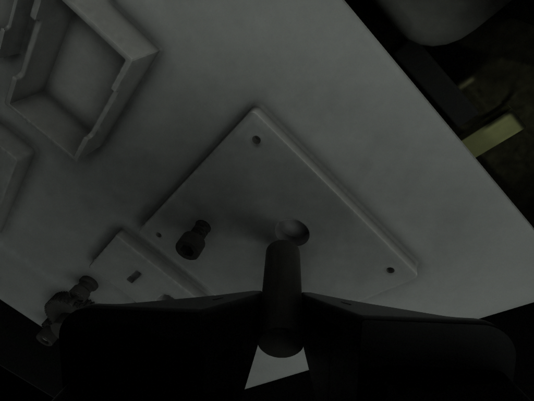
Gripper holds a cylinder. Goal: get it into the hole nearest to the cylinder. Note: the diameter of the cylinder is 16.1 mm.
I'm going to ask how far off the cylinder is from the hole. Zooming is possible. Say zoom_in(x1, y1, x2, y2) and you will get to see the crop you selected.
zoom_in(170, 200, 370, 400)
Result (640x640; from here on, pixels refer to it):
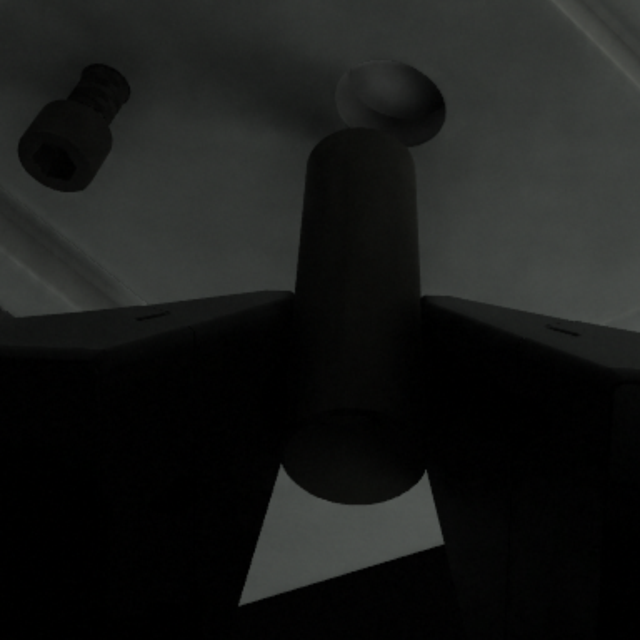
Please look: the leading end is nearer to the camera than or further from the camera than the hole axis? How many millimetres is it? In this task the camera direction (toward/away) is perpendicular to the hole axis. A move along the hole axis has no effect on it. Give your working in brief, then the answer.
Leading end at (360, 169), hole at (389, 105)
Gap along the axis ≈ 12.1 mm
Pushed straight in, it lands at (378, 116)
Its miss has a component of 14.0 px further from the camera
Scale that way ≈ 4.8 px/mm
Offset = 14.0 / 4.8 = 2.9 mm
Final answer: further, 2.9 mm
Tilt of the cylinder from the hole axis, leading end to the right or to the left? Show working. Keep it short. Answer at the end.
Leading end at (360, 169)
30 mm back along its center line: (357, 325)
If it were straight, that would be at (307, 331)
The difference has a component of 45.1 px to the right
At about 8.06 px/mm, that's 45.1 / 8.06 = 5.6 mm
Its rear end leans asin(5.6 / 30) = 11° that way, so its leading end points to the left
Final answer: left
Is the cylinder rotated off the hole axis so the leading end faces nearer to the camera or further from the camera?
further
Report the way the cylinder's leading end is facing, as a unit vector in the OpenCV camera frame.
[0.06, -0.51, 0.86]
